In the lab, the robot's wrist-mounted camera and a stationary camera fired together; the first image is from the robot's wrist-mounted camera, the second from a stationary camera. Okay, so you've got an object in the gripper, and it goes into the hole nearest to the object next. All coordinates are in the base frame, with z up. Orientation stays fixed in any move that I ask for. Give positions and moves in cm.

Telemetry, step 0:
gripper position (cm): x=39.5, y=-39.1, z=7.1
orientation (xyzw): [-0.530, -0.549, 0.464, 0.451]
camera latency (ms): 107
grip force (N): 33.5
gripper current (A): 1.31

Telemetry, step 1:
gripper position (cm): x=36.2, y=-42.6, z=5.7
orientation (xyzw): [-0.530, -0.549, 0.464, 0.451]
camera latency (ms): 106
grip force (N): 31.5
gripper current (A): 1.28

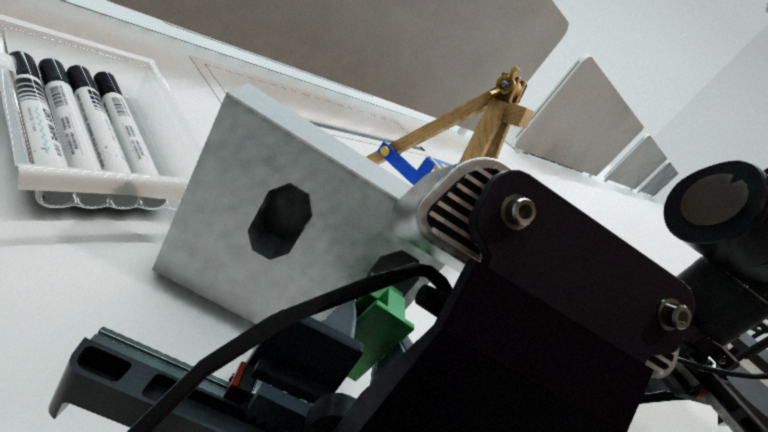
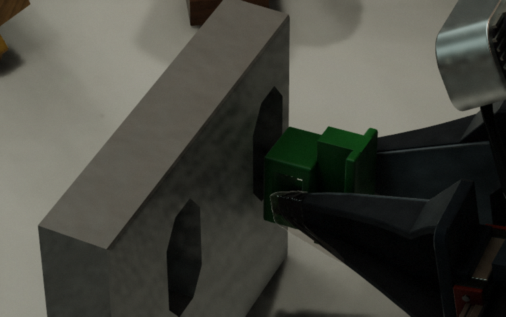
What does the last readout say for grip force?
31.5 N

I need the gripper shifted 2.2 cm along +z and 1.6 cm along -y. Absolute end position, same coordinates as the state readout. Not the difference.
x=36.2, y=-44.2, z=7.9
